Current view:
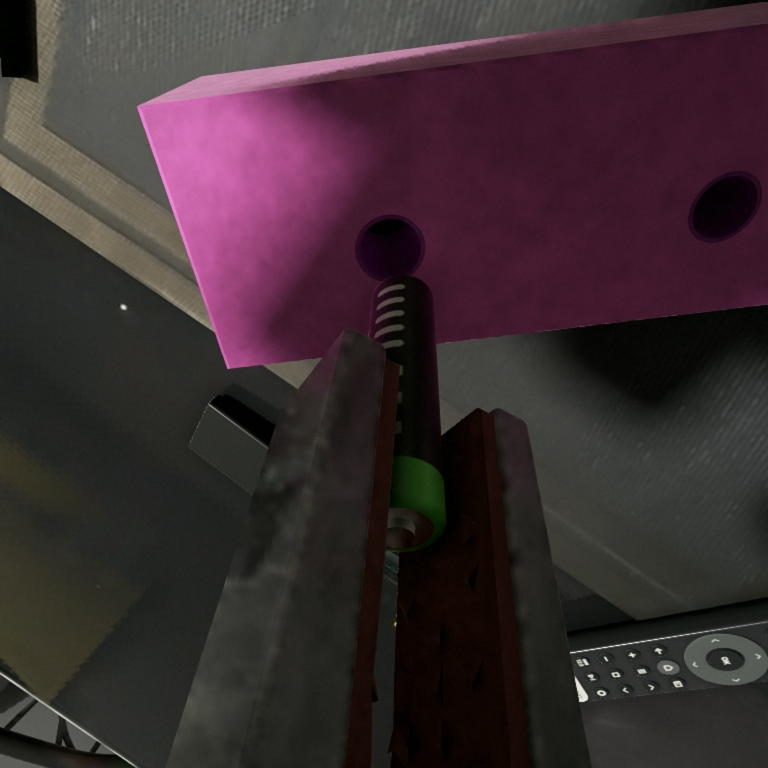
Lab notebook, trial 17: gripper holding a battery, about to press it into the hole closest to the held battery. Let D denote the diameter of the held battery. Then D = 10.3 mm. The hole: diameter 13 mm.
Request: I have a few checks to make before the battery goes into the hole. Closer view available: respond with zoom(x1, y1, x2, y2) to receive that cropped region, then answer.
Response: zoom(190, 90, 610, 510)
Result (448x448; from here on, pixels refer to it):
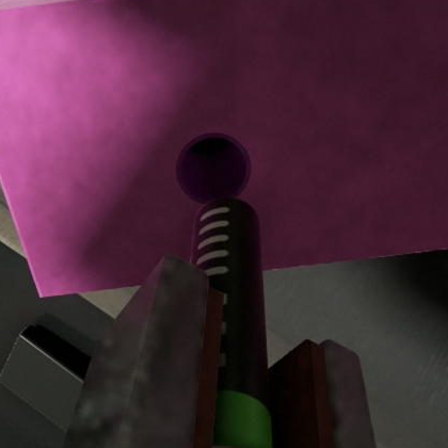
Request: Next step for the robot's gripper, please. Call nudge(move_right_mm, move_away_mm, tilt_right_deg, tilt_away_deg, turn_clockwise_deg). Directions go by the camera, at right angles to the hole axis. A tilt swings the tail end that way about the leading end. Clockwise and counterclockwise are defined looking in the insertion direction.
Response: nudge(-0.7, 2.0, 6, -6, 0)
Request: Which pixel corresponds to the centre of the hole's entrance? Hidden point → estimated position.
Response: [213, 170]
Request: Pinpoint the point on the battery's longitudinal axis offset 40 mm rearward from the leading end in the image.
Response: [221, 440]
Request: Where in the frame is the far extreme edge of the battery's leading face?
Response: [231, 250]
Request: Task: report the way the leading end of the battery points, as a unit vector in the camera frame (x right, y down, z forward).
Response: [0.04, -0.67, 0.74]
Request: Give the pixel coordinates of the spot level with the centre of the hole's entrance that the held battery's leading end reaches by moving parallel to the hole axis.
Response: [215, 160]
